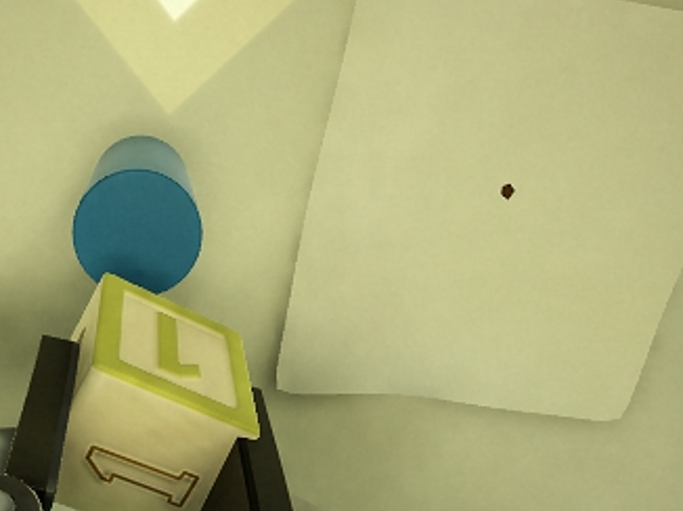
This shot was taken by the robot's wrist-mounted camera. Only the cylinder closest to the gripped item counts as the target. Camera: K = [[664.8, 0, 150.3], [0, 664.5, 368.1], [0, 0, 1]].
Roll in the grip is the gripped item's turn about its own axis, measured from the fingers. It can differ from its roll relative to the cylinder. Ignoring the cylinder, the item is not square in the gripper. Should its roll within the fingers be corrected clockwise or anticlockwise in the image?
Anticlockwise

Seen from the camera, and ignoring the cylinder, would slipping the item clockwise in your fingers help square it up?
No

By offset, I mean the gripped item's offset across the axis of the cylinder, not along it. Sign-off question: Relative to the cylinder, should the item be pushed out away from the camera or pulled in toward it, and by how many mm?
In toward the camera, 18.5 mm

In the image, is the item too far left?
No

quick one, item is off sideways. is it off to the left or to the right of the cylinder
to the right

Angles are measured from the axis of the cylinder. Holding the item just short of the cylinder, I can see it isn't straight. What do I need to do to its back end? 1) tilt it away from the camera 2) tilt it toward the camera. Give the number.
2

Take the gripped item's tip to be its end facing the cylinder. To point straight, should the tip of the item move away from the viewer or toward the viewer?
away
